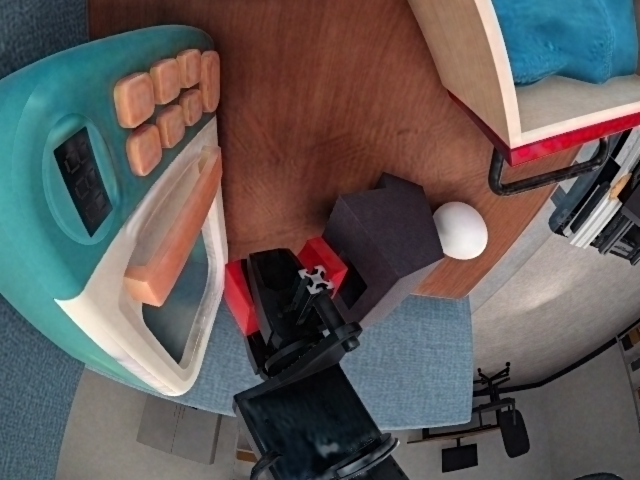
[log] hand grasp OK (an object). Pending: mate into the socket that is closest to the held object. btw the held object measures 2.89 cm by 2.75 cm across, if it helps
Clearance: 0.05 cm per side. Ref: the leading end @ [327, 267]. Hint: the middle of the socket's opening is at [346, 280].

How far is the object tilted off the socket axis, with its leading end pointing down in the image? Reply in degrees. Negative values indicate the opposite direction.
-3

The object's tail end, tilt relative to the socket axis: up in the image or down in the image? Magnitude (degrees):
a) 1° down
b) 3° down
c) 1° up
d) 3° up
b

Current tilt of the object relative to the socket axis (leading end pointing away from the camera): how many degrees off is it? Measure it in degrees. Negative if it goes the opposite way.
5

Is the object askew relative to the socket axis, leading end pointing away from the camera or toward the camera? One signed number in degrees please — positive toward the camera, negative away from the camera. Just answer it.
-5

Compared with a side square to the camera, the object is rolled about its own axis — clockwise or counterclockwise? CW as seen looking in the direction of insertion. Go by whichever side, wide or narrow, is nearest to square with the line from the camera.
Counterclockwise

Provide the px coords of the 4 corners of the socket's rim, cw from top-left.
[342, 248], [368, 287], [349, 310], [327, 275]

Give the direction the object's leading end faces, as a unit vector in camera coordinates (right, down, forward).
[0.78, -0.23, 0.58]

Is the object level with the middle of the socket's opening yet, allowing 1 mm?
No

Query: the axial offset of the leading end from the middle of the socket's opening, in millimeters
10.6 mm

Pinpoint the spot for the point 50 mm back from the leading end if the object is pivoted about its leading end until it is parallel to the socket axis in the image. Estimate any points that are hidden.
[248, 292]

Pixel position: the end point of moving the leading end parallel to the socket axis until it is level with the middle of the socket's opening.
[341, 263]
